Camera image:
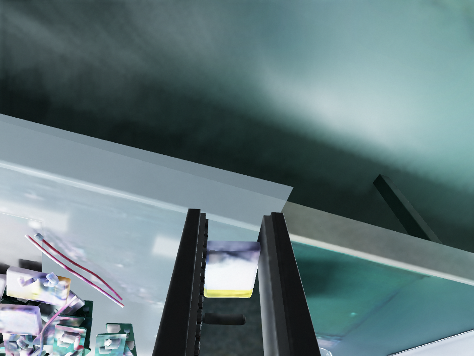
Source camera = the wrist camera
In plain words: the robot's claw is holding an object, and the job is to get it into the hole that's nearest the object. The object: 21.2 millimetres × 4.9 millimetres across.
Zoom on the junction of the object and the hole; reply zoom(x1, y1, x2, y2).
zoom(180, 206, 330, 356)
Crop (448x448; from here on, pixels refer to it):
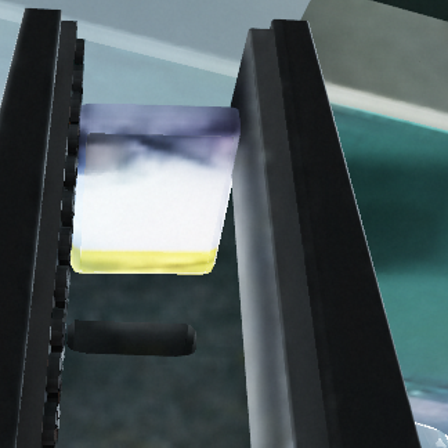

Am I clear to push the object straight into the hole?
No. Shift the object 3.4 mm to the far side. Then push it straight in.

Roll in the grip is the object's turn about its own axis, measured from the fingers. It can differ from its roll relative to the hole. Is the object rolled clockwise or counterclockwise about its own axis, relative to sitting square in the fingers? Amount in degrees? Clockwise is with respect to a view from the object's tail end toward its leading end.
Counterclockwise, 1°
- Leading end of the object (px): [142, 263]
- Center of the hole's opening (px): [132, 338]
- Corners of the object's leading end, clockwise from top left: [71, 248], [210, 250], [213, 278], [70, 277]
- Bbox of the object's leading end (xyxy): [70, 248, 213, 278]
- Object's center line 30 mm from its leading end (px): [159, 129]
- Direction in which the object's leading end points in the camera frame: [-0.09, 0.81, 0.58]
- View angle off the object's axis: 32°
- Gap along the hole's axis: 26.1 mm
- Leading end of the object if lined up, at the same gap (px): [145, 243]
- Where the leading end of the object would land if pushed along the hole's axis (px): [128, 357]
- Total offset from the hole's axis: 3.4 mm
